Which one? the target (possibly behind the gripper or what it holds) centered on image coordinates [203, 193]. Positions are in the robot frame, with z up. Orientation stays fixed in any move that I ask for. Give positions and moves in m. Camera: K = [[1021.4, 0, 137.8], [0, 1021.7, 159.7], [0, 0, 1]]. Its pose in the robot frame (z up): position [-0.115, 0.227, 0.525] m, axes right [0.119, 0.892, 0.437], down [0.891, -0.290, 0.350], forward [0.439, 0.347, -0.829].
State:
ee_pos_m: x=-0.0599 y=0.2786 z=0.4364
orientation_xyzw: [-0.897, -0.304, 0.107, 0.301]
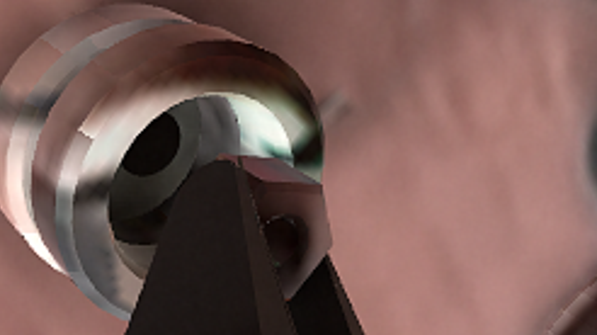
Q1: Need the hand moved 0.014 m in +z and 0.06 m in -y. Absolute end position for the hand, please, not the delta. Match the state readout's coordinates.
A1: x=-0.0599 y=0.2186 z=0.4504
